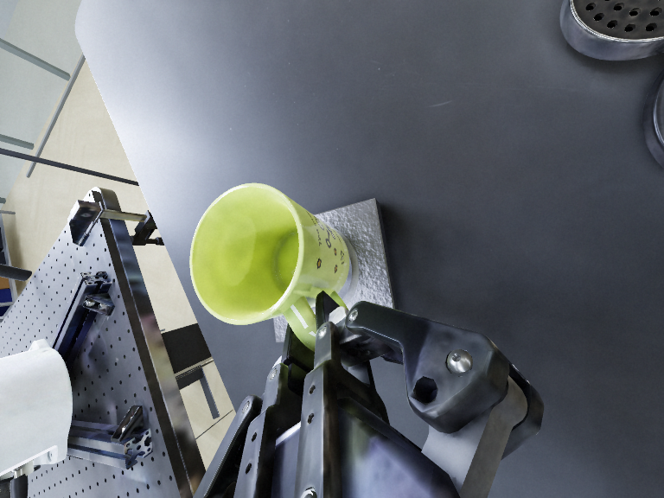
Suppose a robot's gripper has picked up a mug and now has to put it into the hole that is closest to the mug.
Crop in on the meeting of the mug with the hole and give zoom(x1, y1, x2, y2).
zoom(210, 170, 420, 380)
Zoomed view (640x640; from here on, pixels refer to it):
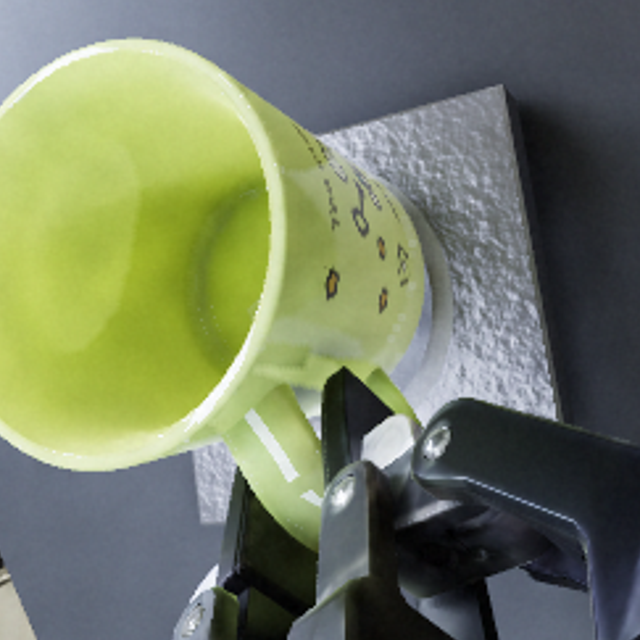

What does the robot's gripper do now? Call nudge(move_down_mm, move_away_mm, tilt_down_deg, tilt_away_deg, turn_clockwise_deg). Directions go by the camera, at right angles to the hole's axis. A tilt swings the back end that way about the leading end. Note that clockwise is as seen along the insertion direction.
nudge(7.4, 1.4, 6, 3, 0)
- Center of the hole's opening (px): (313, 304)
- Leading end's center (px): (304, 283)
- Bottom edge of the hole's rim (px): (323, 431)
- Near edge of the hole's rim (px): (431, 294)
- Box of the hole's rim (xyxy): [210, 180, 431, 430]
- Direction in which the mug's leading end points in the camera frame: [0.35, 0.14, 0.93]
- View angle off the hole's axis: 27.9°
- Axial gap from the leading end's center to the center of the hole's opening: 7.6 mm
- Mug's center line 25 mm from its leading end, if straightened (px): (263, 286)
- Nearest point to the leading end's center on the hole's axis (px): (302, 306)
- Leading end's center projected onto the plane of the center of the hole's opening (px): (314, 282)
